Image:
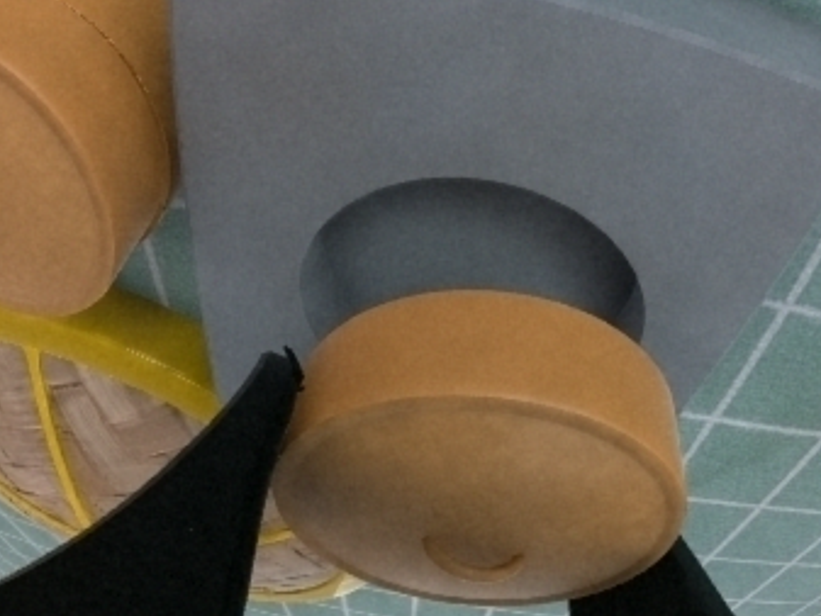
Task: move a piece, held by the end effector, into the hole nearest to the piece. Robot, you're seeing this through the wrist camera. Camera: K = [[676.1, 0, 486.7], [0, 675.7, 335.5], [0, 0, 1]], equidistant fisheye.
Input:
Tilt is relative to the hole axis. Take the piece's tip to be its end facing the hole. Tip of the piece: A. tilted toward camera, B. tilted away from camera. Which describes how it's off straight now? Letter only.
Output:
B

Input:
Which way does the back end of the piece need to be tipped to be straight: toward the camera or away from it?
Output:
The back end needs to be tipped away from the camera.

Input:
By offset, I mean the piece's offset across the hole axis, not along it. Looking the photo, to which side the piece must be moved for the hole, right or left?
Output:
Left

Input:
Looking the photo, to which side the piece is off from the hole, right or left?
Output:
Right

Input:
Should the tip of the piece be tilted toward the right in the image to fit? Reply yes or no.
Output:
yes

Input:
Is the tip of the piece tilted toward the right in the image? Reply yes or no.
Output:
no

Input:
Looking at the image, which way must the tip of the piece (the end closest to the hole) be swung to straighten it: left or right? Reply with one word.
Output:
right

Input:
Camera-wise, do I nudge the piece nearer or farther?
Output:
nearer

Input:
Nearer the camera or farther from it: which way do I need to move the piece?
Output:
Nearer the camera.
